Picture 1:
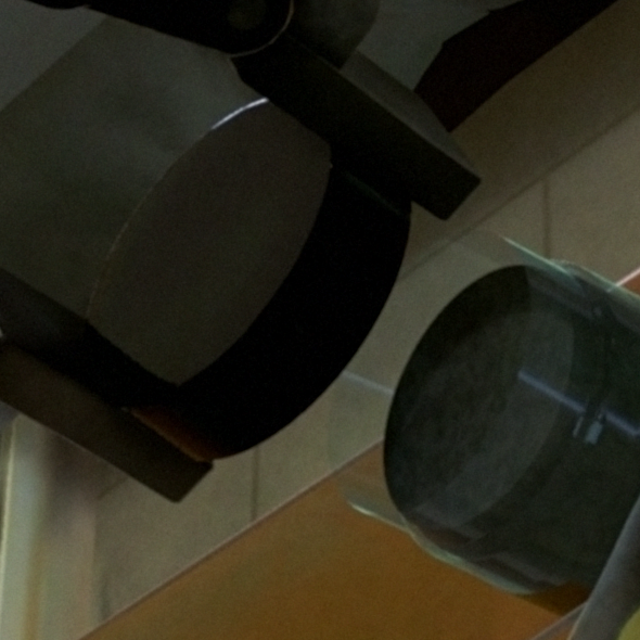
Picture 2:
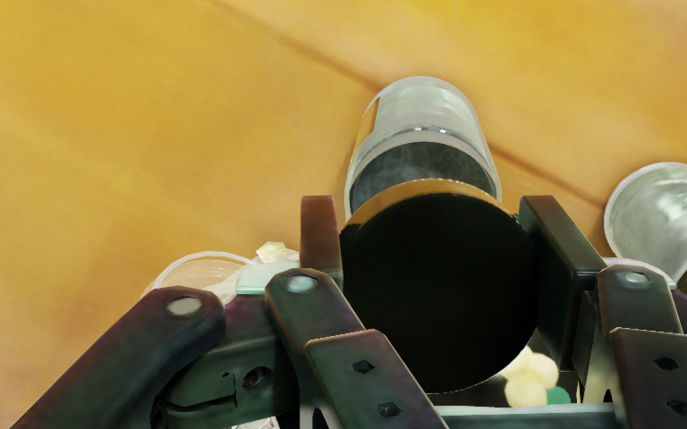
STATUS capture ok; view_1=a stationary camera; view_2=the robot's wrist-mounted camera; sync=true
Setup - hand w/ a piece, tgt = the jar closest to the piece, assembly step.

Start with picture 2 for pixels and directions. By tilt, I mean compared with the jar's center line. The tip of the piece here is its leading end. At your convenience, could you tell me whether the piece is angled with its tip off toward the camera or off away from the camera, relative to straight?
Away

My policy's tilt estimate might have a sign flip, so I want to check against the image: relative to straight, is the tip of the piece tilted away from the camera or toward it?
The tip is tilted away from the camera.

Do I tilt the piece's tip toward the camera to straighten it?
Yes.

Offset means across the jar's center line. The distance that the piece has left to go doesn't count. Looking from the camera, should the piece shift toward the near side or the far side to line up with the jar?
Near side

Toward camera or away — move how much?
4.4 mm toward the camera.

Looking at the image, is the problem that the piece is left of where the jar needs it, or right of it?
It's right of it.

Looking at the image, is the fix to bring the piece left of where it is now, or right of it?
The fix is to bring it left.

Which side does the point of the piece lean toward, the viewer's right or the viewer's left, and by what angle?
The viewer's left, 7.8°

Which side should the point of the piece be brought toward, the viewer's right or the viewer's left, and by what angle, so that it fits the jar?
The viewer's right, 7.8°
